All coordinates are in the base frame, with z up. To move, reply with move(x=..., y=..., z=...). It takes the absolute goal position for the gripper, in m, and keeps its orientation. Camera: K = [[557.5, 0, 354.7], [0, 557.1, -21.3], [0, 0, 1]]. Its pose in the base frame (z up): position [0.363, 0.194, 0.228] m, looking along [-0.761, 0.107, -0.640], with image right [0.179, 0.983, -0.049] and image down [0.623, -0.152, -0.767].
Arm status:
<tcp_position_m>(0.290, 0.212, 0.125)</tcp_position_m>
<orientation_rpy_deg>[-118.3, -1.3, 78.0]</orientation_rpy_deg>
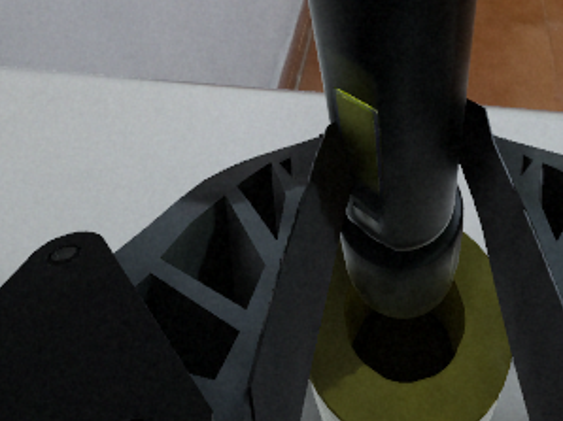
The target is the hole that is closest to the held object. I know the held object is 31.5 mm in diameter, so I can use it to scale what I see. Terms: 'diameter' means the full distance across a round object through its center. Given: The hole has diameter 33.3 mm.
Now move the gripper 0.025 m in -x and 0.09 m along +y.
move(x=0.265, y=0.302, z=0.125)
